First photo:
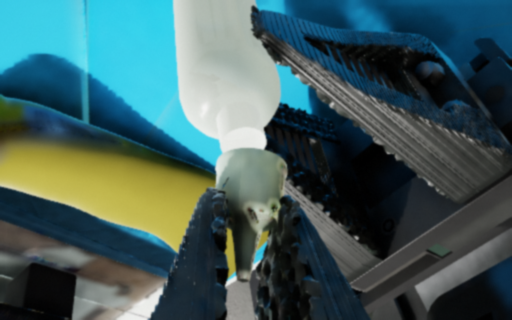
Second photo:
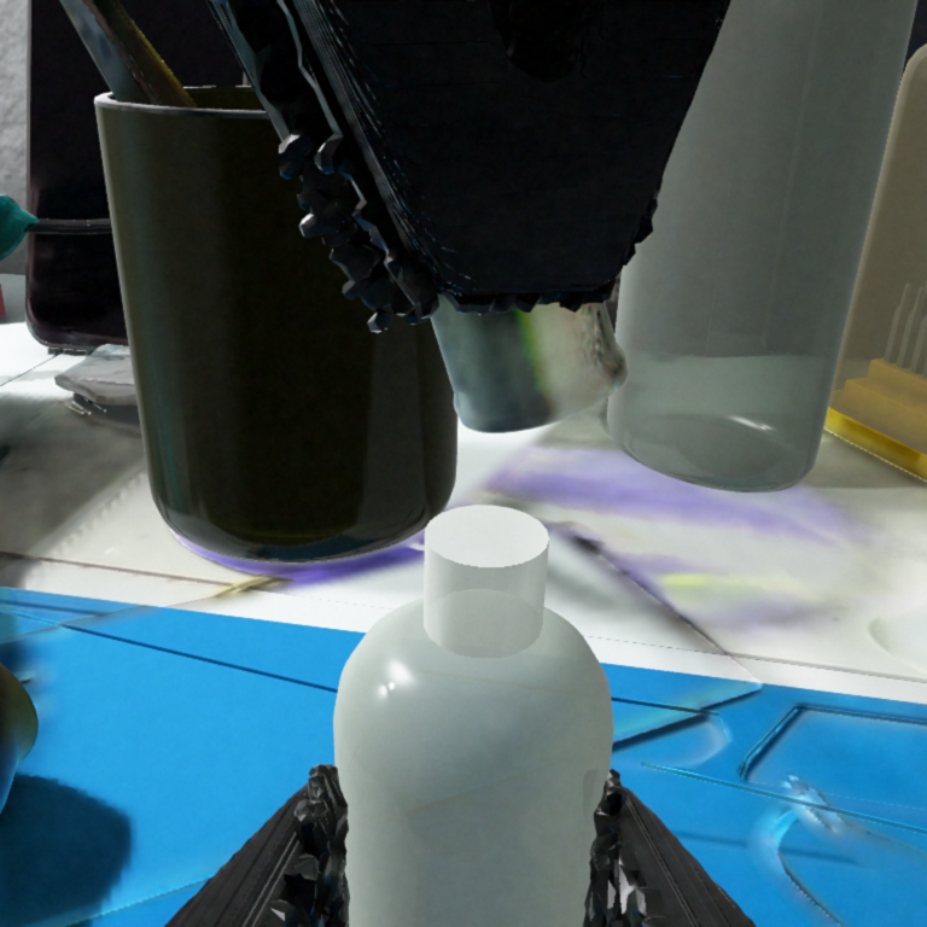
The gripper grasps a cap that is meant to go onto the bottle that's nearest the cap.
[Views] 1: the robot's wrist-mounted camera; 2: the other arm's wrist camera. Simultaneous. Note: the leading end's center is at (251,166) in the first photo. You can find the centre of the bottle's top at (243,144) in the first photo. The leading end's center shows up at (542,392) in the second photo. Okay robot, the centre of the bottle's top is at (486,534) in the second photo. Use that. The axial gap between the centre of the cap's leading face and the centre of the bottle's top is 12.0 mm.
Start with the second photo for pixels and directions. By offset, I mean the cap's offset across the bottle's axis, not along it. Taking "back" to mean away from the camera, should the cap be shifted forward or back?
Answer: forward
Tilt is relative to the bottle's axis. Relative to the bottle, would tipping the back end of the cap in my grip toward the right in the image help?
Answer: Yes
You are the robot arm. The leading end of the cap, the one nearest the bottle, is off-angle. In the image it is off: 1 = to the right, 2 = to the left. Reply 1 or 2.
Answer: 1
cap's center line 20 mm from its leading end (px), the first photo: (244,259)
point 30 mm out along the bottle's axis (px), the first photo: (265,254)
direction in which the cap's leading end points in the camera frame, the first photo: [0.07, -0.87, 0.49]
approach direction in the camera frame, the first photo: [-0.16, -0.72, 0.68]
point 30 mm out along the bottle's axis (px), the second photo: (501,175)
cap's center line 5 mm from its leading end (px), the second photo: (525,338)
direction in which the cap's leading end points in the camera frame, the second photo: [0.30, 0.87, 0.38]
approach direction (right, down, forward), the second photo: [-0.02, 0.90, 0.43]
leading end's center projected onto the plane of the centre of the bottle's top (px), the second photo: (534,517)
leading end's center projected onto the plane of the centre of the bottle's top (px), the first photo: (243,127)
